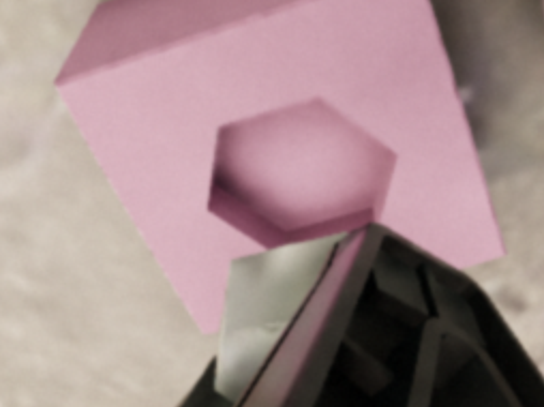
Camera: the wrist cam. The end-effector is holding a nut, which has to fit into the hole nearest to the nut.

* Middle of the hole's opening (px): (300, 183)
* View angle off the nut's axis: 51 degrees
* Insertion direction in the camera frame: [-0.01, -0.44, 0.90]
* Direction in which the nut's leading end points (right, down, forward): [-0.01, -0.54, 0.84]
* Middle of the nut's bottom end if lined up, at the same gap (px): (297, 322)
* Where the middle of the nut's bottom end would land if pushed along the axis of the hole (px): (320, 163)
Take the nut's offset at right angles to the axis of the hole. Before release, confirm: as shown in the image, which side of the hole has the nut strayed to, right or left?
Right
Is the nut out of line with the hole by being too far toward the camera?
Yes
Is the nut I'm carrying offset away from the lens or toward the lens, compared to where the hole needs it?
It's offset toward the lens.
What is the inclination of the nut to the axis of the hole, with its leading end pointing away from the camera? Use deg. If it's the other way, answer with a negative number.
-7
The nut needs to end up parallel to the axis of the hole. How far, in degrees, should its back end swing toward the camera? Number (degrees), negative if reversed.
7
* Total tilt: 7 degrees
